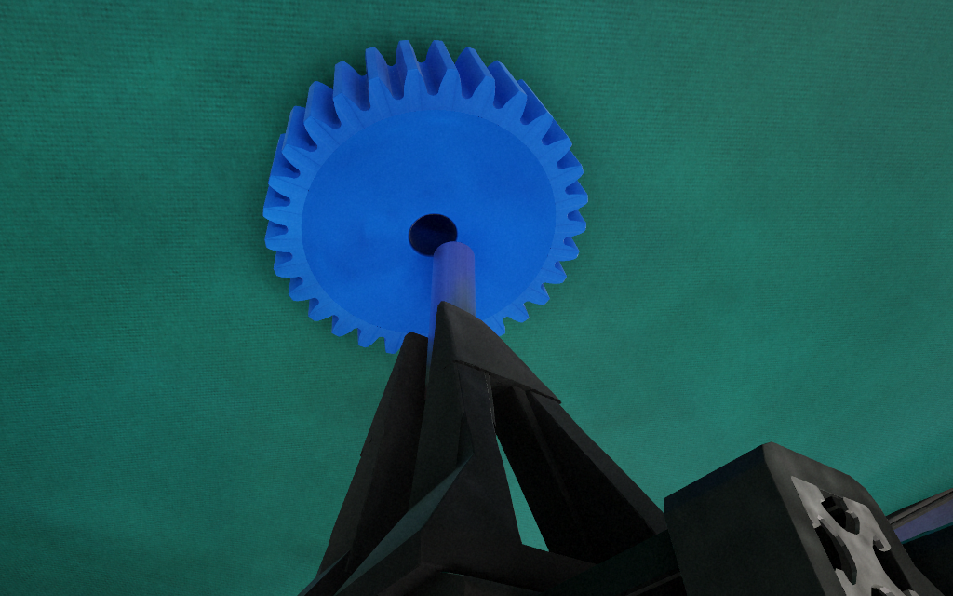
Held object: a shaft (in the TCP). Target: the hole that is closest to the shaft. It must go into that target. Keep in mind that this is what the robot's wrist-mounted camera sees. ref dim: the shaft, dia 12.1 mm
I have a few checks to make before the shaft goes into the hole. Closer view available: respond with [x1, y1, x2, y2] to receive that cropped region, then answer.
[350, 200, 500, 350]
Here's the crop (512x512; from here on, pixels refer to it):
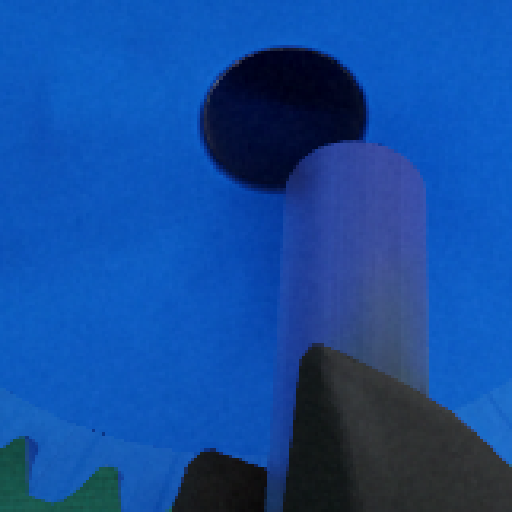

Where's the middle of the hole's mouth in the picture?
(284, 121)

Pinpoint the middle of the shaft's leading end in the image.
(355, 193)

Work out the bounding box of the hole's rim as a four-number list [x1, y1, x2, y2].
[205, 52, 361, 187]

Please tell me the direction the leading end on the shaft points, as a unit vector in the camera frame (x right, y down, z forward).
[-0.01, -0.69, 0.72]

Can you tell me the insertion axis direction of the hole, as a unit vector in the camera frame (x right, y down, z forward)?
[-0.17, -0.59, 0.79]

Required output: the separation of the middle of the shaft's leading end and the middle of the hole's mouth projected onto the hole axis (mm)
9.3 mm

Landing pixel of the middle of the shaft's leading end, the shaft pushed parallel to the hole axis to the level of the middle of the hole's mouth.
(341, 138)

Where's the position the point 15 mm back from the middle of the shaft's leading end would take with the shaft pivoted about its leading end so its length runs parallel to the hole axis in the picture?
(382, 293)

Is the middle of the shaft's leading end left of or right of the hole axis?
right

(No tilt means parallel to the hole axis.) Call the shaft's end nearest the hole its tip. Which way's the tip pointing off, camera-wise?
Toward the camera.

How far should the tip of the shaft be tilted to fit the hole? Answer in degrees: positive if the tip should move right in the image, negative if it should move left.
-10°

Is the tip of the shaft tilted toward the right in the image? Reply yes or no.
yes

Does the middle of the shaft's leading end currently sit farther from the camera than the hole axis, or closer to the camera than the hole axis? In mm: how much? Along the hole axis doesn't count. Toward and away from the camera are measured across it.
farther, 3.1 mm

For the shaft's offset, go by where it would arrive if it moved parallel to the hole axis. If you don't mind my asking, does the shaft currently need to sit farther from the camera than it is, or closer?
closer

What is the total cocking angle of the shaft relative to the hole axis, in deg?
11°
